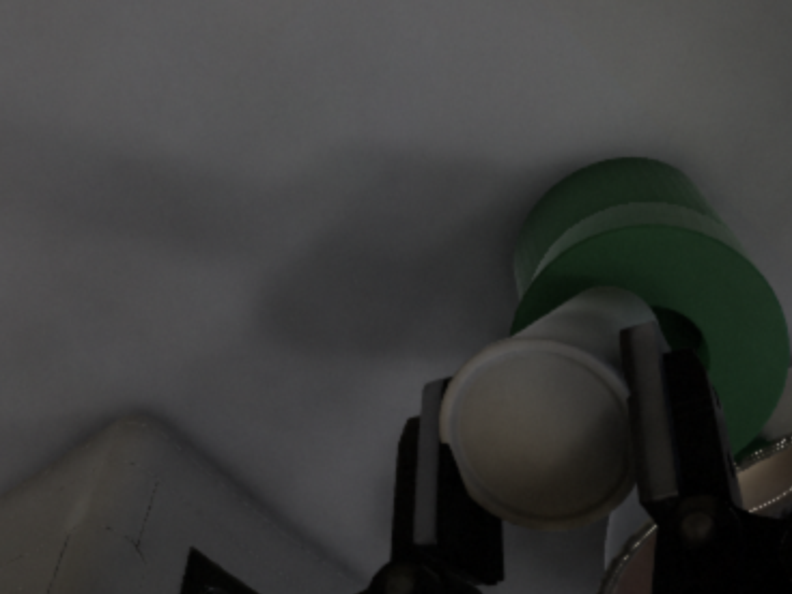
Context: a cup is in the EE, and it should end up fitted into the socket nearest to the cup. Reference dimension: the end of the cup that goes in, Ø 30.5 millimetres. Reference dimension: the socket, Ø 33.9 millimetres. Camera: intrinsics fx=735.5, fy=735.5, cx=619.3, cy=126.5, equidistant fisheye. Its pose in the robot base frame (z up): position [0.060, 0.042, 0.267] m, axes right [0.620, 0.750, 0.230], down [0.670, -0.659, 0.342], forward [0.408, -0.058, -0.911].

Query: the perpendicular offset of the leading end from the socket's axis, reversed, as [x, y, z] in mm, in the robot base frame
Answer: [13.2, 2.5, 5.4]
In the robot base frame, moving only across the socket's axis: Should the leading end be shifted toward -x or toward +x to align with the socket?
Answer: +x
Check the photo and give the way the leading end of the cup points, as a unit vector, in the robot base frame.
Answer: [0.52, 0.01, -0.85]
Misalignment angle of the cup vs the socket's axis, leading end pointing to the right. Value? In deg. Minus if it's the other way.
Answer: 6.9
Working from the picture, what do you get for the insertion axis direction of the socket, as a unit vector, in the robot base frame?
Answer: [0.38, 0.00, -0.93]
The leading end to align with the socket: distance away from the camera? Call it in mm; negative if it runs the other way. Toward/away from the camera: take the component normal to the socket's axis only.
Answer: 8.9
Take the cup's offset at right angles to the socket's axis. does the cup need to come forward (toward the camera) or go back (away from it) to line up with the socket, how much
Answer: back, 8.9 mm
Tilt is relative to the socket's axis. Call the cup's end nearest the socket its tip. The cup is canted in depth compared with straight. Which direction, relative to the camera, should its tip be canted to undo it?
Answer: Toward the camera
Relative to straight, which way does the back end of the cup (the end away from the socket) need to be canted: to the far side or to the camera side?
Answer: Far side
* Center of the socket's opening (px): (649, 363)
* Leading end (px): (608, 336)
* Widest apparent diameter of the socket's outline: 122 px
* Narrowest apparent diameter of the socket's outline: 110 px
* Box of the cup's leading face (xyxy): [556, 285, 660, 386]
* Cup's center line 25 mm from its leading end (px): (592, 361)
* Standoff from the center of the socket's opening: 3.4 mm
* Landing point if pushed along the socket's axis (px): (608, 332)
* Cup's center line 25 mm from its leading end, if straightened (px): (604, 372)
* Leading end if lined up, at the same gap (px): (649, 367)
